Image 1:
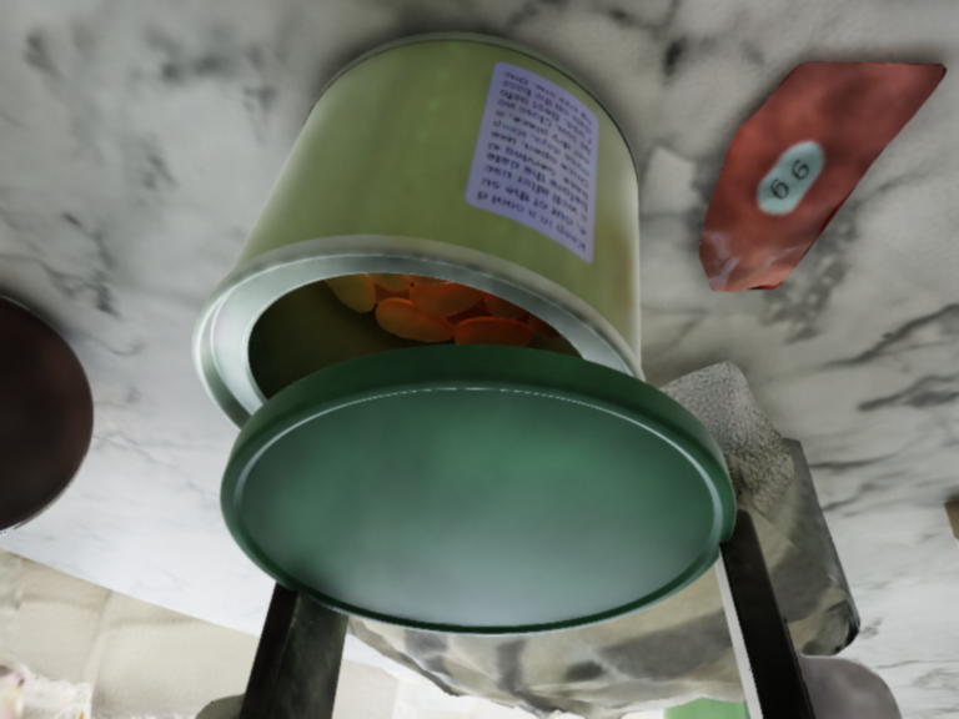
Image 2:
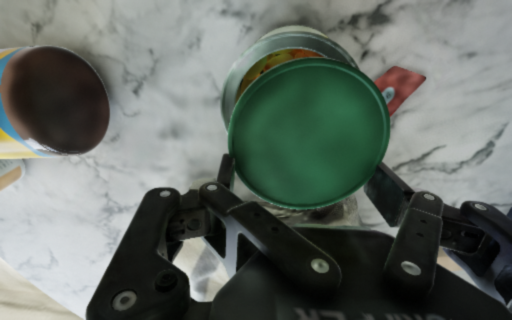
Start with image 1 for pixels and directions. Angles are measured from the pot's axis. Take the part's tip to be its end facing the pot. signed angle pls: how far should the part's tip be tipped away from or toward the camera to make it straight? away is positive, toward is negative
-7.1°
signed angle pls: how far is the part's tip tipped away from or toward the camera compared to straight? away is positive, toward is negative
+7.1°
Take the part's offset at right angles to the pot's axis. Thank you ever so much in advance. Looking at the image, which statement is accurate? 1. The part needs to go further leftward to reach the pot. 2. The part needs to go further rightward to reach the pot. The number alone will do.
1
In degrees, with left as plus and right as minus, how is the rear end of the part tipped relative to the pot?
-5.1°
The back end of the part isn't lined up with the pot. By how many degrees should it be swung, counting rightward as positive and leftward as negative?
-5.1°
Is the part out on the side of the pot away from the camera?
Yes
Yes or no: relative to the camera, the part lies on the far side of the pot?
Yes
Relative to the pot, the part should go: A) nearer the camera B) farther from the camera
A
